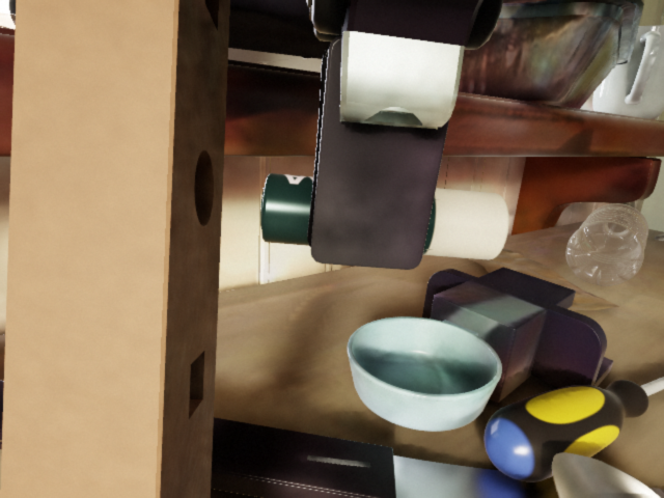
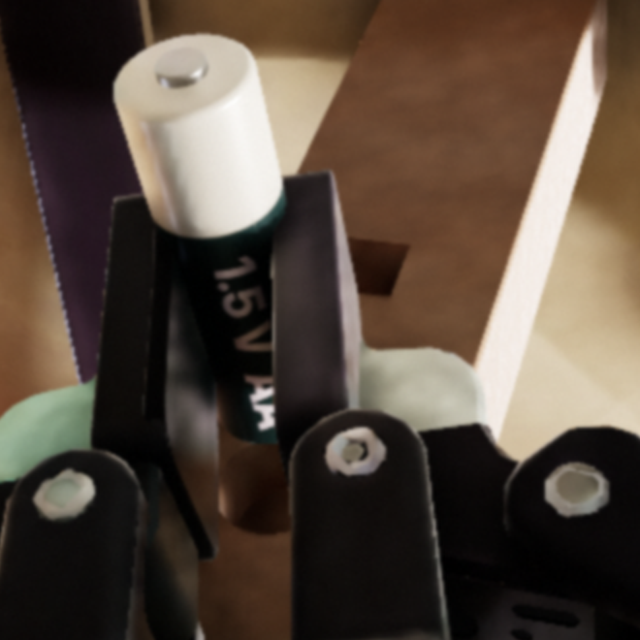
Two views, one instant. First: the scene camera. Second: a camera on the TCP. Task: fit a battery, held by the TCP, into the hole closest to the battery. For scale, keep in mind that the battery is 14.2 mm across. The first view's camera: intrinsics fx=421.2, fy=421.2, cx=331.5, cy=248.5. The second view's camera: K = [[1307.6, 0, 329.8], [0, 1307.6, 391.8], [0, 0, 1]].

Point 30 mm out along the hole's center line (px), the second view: (225, 328)
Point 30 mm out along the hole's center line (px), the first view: (348, 195)
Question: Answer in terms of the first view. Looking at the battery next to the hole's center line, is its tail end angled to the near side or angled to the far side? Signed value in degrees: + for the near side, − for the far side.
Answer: 0
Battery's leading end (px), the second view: (274, 406)
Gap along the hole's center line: 1.23 cm
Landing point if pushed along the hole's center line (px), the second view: (291, 465)
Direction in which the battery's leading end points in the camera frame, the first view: [-0.99, -0.08, -0.06]
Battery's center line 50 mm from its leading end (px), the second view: (180, 64)
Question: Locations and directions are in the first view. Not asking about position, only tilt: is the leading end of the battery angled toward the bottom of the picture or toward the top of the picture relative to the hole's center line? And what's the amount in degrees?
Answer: Up, 2°
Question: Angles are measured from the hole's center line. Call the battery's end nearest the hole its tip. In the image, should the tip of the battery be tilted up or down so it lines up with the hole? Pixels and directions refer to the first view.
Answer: down
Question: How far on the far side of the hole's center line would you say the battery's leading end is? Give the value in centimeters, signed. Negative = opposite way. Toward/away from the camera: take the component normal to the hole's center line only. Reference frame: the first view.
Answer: -0.15
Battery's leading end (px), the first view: (263, 207)
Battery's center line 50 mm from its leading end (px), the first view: (498, 227)
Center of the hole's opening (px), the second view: (274, 484)
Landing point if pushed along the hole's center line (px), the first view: (202, 204)
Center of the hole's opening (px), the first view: (204, 188)
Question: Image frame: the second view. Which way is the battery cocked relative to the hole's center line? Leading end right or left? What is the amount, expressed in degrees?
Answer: Left, 1°
